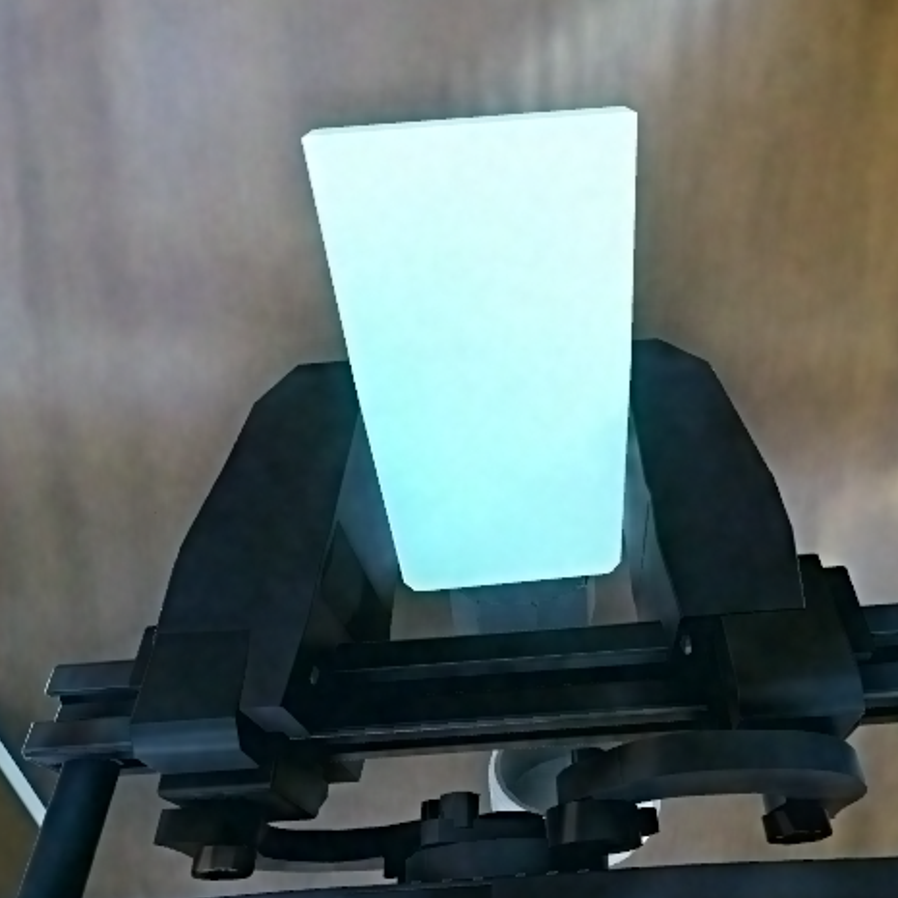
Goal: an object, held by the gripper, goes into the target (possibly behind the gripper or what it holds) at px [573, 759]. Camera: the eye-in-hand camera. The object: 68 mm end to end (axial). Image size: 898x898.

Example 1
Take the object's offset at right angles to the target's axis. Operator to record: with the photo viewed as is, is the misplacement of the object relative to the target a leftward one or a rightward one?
Leftward
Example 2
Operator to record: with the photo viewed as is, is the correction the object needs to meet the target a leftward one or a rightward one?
Rightward
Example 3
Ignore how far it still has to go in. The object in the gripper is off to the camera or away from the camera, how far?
Away from the camera, 3 mm.
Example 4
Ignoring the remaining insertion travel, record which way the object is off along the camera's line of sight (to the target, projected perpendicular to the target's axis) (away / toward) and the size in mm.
Away, 3 mm
